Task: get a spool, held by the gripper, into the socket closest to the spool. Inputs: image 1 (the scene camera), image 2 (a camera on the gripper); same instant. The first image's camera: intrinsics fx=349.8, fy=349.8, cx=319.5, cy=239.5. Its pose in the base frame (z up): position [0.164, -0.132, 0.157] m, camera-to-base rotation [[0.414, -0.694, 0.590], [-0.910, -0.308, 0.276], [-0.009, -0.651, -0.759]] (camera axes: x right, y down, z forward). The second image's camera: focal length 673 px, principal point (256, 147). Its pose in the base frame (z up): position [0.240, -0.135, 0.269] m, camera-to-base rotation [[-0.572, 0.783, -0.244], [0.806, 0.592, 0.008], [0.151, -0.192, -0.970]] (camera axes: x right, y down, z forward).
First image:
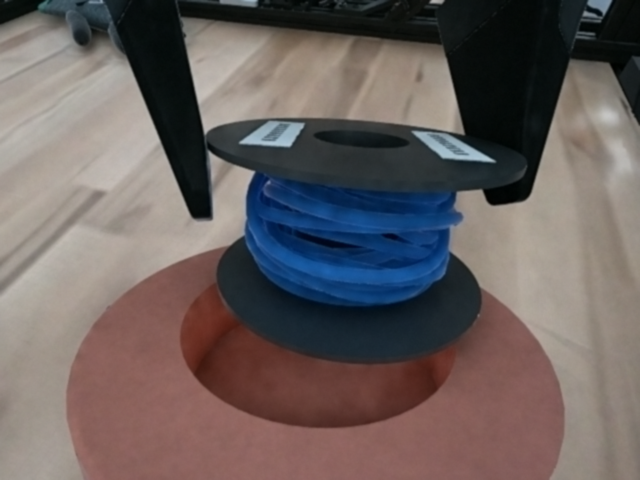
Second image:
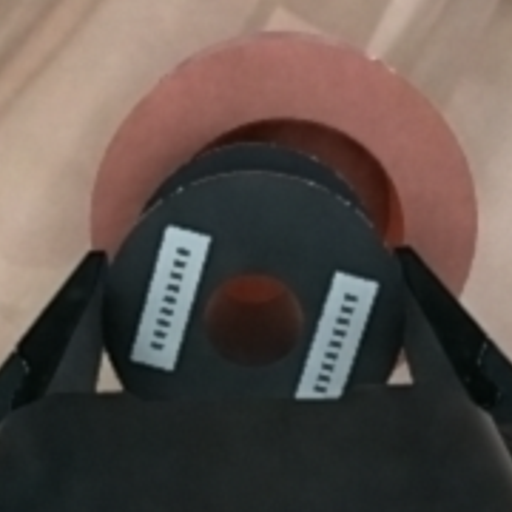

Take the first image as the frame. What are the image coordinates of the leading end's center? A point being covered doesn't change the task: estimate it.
(346, 269)
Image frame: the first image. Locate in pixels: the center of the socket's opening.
(319, 314)
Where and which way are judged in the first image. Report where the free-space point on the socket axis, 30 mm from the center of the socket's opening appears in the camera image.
(325, 211)
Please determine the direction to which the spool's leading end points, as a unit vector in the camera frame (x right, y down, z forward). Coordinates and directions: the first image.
[-0.06, 0.90, 0.44]
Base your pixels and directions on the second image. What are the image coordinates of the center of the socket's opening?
(283, 235)
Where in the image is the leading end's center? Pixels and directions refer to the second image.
(254, 265)
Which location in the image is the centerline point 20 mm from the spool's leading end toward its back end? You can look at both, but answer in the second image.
(253, 293)
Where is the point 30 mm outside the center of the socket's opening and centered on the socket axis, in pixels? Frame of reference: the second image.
(287, 280)
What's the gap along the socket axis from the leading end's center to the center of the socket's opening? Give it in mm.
11 mm
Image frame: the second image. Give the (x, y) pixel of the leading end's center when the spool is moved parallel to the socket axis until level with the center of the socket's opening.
(254, 249)
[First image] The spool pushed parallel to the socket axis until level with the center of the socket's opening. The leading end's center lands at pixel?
(343, 302)
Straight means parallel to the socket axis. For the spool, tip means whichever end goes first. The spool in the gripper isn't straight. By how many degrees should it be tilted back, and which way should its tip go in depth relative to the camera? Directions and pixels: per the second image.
4°, tip toward the camera
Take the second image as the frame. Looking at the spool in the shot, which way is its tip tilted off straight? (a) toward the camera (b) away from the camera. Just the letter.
b
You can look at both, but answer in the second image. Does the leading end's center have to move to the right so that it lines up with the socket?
Yes
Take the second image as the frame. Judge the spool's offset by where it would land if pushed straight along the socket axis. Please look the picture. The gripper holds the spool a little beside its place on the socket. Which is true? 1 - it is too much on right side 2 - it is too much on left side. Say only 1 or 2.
2
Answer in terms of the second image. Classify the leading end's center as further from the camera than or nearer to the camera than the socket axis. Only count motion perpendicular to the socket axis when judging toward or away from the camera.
Further
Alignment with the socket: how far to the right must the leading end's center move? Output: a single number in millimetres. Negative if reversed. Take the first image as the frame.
-7
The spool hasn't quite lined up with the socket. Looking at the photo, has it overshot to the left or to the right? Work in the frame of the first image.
It has overshot to the right.
